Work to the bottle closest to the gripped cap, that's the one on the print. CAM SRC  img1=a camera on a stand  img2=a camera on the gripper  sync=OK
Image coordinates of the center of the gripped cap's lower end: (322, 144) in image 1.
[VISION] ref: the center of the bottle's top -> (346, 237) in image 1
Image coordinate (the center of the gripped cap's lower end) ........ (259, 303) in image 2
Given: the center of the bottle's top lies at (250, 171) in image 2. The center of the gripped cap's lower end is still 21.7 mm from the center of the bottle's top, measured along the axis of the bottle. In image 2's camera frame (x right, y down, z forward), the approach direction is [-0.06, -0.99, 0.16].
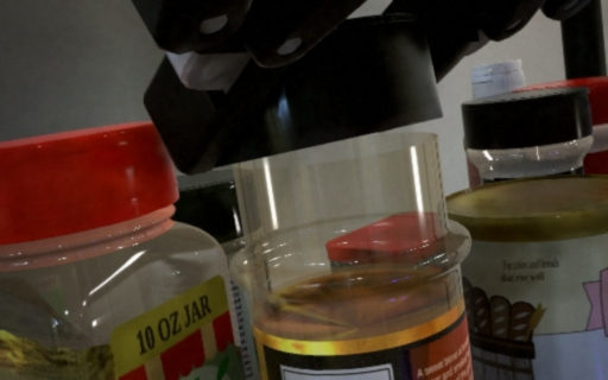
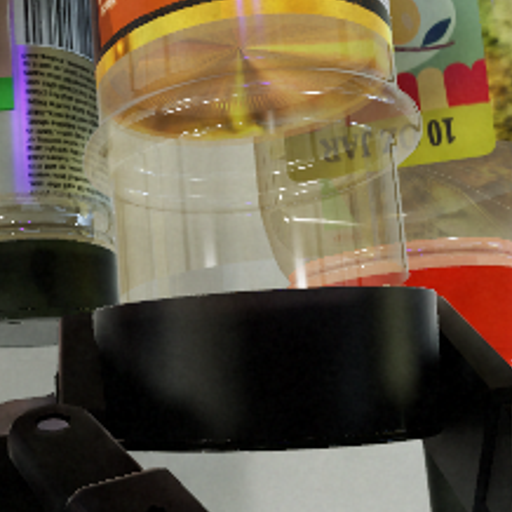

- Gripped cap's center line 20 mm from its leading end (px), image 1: (303, 57)
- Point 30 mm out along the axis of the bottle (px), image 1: (328, 106)
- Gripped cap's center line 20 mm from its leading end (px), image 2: (266, 423)
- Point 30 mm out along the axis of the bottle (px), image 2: (266, 349)
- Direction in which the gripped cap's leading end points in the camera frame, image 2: [-0.05, -1.00, 0.04]
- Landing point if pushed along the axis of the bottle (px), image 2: (248, 178)
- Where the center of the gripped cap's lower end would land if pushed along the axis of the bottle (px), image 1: (335, 236)

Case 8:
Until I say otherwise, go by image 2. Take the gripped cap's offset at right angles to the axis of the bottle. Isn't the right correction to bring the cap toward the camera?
Yes

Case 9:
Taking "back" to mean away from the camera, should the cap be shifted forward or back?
forward

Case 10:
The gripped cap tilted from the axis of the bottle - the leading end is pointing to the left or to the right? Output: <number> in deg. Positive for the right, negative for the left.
+1.8

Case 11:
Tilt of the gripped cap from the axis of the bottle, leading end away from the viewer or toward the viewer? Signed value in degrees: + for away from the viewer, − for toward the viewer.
-6.6

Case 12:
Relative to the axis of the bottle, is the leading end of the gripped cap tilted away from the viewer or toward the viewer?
Toward

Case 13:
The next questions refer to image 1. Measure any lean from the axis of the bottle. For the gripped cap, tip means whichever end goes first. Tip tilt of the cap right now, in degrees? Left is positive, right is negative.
-4.3°

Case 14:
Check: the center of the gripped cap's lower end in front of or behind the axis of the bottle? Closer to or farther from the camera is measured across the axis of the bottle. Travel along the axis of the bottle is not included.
Behind

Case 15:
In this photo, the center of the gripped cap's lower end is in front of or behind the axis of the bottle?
Behind
